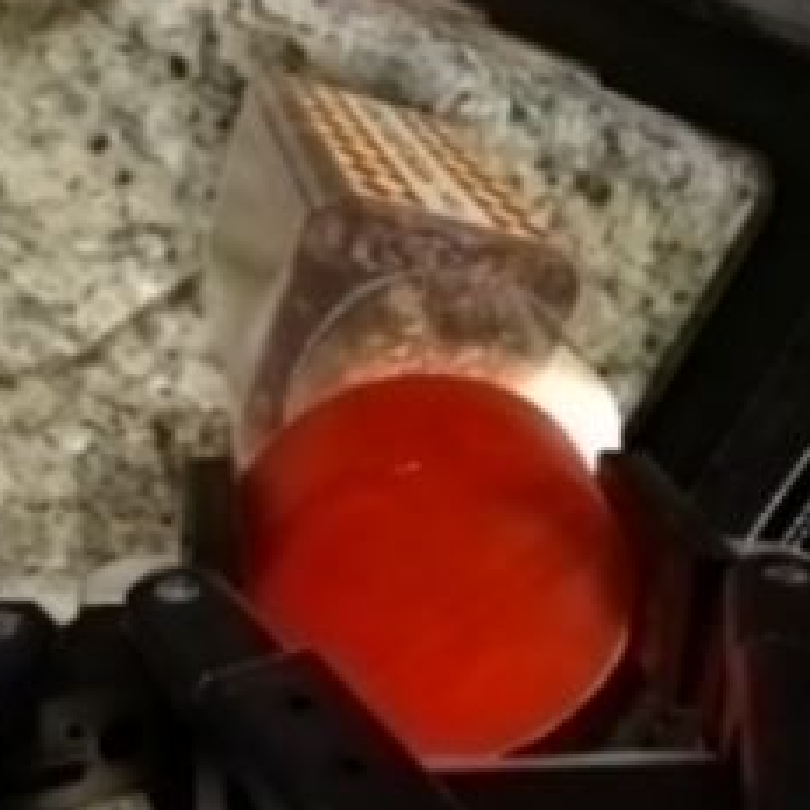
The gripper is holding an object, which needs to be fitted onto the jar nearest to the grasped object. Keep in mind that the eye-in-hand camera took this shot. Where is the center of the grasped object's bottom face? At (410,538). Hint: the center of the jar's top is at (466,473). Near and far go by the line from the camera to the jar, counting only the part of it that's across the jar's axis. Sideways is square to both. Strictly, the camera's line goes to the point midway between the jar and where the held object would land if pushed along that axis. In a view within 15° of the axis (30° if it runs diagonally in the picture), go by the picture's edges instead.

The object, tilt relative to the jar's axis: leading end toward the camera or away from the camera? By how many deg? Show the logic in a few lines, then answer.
If it were straight, the object would be seen about 38° from end-on
It's seen about 37° from end-on
Its rear end leans 38 - 37 = 1° toward the camera, so its leading end points away from the camera
Answer: 1 degree away

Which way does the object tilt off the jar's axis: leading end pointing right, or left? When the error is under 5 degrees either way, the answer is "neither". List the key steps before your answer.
Leading end at (410,538)
20 mm back along its center line: (435,622)
If it were straight, that would be at (443,622)
The difference has a component of 7.1 px left
At about 7.28 px/mm, that's 7.1 / 7.28 = 1.0 mm
Its rear end leans asin(1.0 / 20) = 3° that way, so its leading end points right
Answer: neither
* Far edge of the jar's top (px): (514,585)
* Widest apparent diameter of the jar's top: 324 px
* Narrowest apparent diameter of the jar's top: 259 px
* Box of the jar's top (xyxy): [307, 327, 620, 600]
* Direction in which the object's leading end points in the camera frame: [-0.08, -0.47, 0.88]
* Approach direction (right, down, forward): [-0.13, -0.48, 0.87]
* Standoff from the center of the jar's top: 8.2 mm
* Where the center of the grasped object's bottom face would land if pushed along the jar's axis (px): (398,508)
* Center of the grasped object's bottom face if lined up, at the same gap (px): (481,502)
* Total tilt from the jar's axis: 3 degrees
